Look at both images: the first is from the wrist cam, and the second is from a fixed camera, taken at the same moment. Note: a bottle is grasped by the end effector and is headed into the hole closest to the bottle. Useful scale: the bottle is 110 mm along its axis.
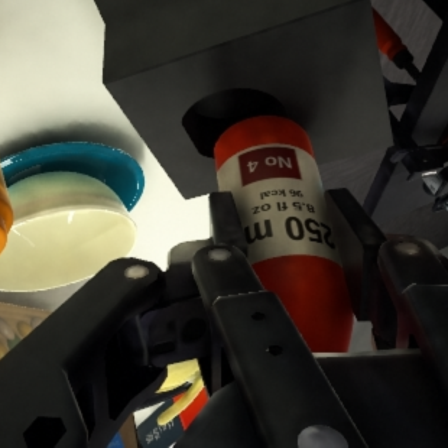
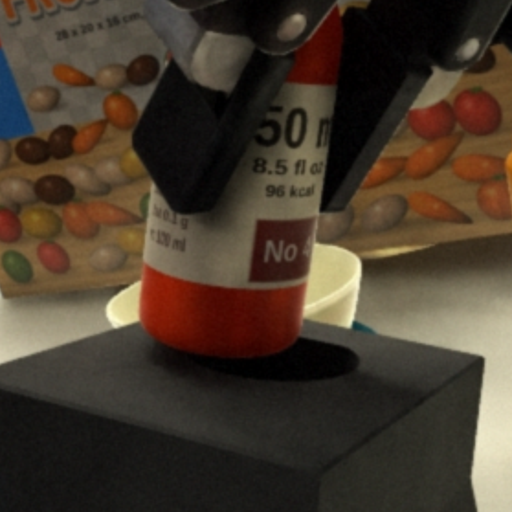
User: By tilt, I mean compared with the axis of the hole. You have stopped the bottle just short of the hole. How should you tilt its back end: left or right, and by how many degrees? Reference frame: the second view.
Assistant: Left, 2°

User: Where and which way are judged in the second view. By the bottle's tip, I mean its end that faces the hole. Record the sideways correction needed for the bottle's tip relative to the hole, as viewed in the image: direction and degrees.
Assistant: Right, 2°

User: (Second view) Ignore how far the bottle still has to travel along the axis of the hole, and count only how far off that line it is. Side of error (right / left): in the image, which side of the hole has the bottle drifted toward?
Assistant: Left

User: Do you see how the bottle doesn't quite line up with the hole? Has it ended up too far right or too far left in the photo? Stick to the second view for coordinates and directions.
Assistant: It's ended up too far left.

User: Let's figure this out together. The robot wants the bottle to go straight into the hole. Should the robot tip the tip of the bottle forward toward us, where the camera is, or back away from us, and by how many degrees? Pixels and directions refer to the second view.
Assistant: Forward toward us, 2 degrees.

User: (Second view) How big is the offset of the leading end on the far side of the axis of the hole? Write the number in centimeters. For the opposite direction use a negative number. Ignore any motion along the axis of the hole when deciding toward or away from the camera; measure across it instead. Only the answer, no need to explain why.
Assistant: -0.07
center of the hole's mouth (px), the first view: (233, 126)
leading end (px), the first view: (259, 145)
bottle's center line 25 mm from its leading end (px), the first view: (271, 204)
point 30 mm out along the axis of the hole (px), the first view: (244, 201)
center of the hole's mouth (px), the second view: (273, 353)
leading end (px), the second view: (218, 335)
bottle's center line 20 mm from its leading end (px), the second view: (230, 239)
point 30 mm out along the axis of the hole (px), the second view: (285, 208)
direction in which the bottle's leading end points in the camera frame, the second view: [-0.14, 0.97, 0.19]
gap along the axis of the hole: 0.31 cm
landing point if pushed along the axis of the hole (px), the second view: (217, 350)
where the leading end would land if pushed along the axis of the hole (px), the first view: (258, 138)
